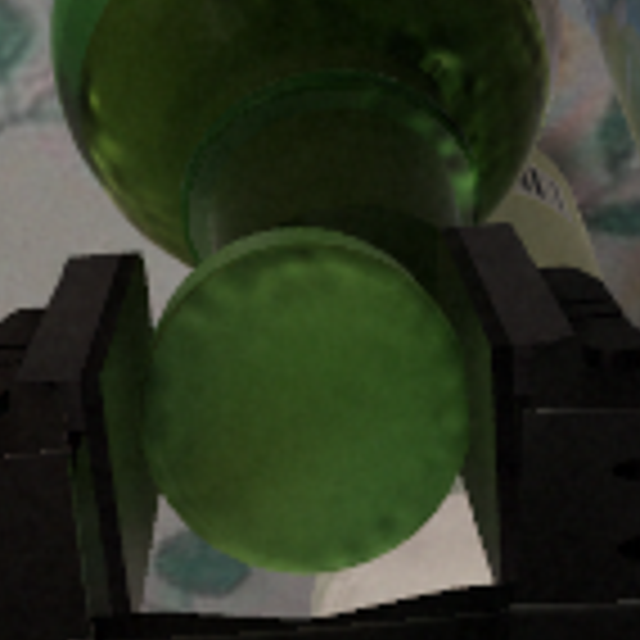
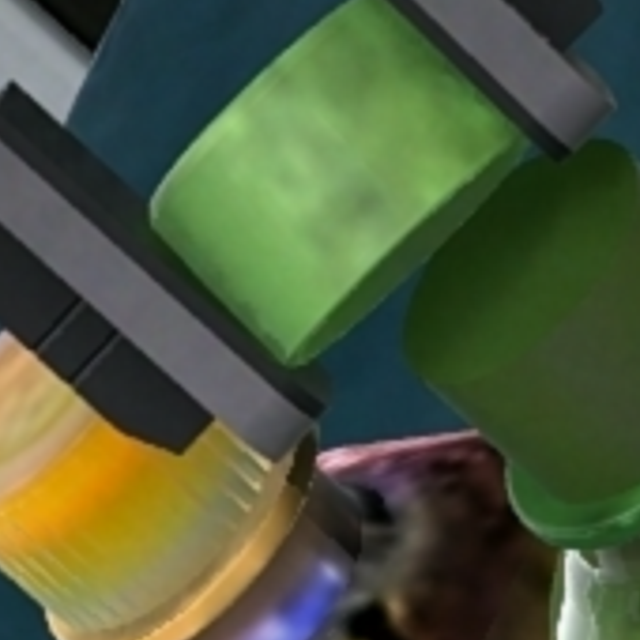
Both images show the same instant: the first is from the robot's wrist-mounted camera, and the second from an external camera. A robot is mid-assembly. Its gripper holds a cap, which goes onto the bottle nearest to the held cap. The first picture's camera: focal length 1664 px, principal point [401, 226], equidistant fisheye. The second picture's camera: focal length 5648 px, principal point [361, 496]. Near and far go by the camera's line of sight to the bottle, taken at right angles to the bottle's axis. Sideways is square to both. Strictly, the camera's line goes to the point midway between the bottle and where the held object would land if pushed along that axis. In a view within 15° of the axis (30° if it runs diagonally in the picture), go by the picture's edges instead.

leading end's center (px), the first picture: [299, 381]
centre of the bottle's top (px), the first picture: [347, 313]
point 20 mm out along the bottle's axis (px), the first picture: [368, 455]
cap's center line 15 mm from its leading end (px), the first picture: [305, 408]
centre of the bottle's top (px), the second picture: [518, 260]
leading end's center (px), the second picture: [412, 251]
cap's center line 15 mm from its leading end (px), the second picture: [289, 122]
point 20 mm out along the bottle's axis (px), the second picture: [362, 114]
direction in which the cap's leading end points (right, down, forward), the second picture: [0.69, 0.72, -0.06]
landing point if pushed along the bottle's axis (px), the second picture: [476, 309]
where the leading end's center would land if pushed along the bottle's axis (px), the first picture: [293, 326]
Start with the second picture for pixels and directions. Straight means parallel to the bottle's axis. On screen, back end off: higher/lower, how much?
Higher, 3°
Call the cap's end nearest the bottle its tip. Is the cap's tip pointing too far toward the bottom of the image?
Yes
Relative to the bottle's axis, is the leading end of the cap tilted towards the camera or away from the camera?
towards
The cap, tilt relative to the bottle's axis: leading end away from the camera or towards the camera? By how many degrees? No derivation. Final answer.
towards, 33°
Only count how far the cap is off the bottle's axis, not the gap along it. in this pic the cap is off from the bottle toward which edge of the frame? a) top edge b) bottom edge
b
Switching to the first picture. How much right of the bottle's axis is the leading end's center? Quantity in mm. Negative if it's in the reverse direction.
-5.4
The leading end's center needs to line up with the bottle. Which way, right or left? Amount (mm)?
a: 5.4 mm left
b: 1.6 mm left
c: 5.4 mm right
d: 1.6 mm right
c
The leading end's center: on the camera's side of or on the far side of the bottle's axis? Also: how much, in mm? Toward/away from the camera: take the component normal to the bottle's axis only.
far side, 0.8 mm
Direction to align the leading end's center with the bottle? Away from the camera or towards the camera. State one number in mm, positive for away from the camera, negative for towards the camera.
-0.8
